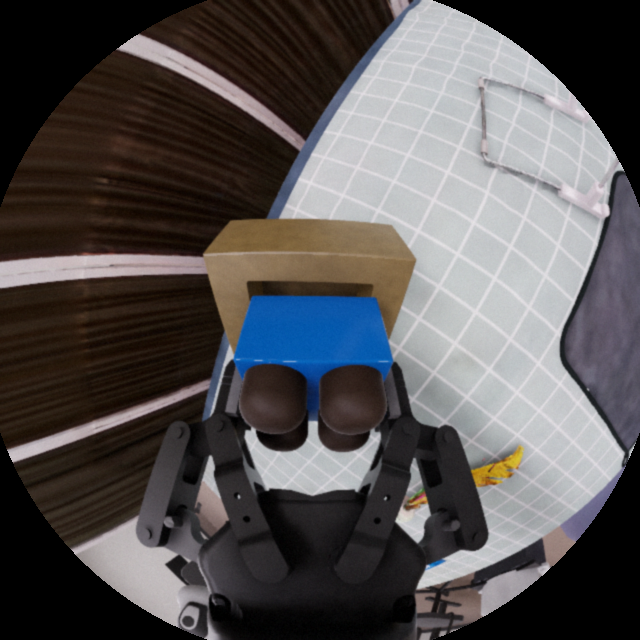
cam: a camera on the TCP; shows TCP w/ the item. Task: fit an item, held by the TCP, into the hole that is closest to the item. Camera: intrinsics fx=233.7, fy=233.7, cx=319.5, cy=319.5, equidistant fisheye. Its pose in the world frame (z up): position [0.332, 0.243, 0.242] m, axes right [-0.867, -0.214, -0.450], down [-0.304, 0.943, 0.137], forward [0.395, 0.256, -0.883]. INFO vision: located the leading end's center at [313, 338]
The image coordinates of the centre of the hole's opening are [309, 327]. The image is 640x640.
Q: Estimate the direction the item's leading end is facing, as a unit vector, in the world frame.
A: [0.50, -0.48, -0.72]

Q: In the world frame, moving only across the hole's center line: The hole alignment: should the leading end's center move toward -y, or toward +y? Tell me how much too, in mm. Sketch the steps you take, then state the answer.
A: Move to the right ≈ -2.8 mm, along [-0.86, -0.19, -0.48]
Move further from the camera ≈ -4.1 mm, along [0.09, 0.86, -0.50]
y: -2.8 × -0.19 + -4.1 × 0.86 = -3.0 mm
Final answer: -y, 3.0 mm

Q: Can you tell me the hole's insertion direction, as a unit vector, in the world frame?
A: [0.51, -0.47, -0.72]

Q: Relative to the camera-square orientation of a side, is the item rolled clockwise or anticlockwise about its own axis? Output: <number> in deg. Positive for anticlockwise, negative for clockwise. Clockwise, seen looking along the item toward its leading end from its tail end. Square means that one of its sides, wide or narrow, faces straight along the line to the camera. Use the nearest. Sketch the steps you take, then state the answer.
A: Across its leading end, its midline runs from [260, 337] to [367, 338]
Square to the camera, that would run from [260, 337] to [367, 338]
So it's rolled about 0°
Final answer: 0

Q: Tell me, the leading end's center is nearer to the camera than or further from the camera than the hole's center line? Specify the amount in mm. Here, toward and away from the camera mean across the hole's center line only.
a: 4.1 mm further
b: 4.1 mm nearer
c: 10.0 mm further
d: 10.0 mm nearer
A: a

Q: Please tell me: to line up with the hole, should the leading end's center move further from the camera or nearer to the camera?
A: Nearer

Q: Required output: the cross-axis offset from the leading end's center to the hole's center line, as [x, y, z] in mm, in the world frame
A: [2.0, -3.0, 3.4]
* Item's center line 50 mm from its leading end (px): [313, 422]
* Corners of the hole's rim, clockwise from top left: [246, 281], [374, 284], [355, 360], [262, 358]
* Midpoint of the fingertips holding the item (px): [313, 363]
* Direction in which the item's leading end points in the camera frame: [-0.01, -0.70, 0.71]
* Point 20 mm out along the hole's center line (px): [308, 355]
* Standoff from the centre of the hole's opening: 4.5 mm
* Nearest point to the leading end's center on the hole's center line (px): [308, 333]
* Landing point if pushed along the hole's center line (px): [313, 332]
